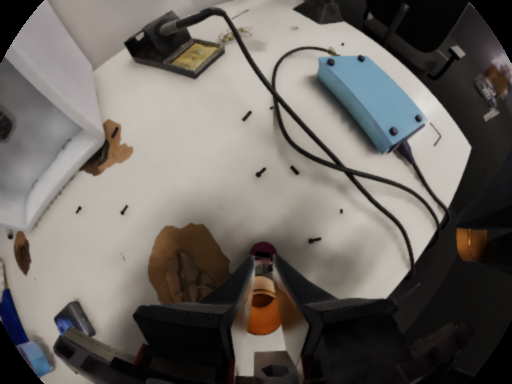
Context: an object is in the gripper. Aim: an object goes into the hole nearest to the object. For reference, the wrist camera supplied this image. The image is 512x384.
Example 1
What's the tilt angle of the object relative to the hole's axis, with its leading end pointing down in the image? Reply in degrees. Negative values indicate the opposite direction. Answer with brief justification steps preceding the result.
Leading end at (261, 262)
30 mm back along its center line: (263, 267)
If it were straight, that would be at (262, 266)
The difference has a component of 0.8 px down in the image
At about 1.51 px/mm, that's 0.8 / 1.51 = 0.5 mm
Its rear end leans asin(0.5 / 30) = 1° that way, so its leading end points up in the image
Answer: -1
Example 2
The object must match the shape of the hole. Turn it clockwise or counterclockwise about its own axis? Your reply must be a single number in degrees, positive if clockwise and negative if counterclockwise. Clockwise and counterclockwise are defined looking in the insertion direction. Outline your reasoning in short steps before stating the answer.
Across its leading end, its midline runs from (254, 263) to (269, 260)
Matched to the hole, that would run from (254, 261) to (269, 263)
So it's rolled about 18° counterclockwise
Answer: +18
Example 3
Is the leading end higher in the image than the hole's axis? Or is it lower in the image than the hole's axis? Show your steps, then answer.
Leading end at (261, 262), hole at (263, 255)
Gap along the axis ≈ 1.7 mm
Pushed straight in, it lands at (261, 262)
Its miss has a component of 6.6 px down in the image
Scale that way ≈ 1.22 px/mm
Offset = 6.6 / 1.22 = 5.4 mm
Answer: Lower
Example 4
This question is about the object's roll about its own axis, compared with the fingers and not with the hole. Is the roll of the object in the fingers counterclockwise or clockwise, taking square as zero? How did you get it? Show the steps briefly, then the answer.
Across its leading end, its midline runs from (254, 263) to (269, 260)
Square in the fingers, that would run from (253, 262) to (269, 262)
So it's rolled about 9° counterclockwise
Answer: Counterclockwise
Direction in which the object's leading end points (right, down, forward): [-0.01, 0.24, 0.97]
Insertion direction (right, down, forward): [0.00, 0.25, 0.97]
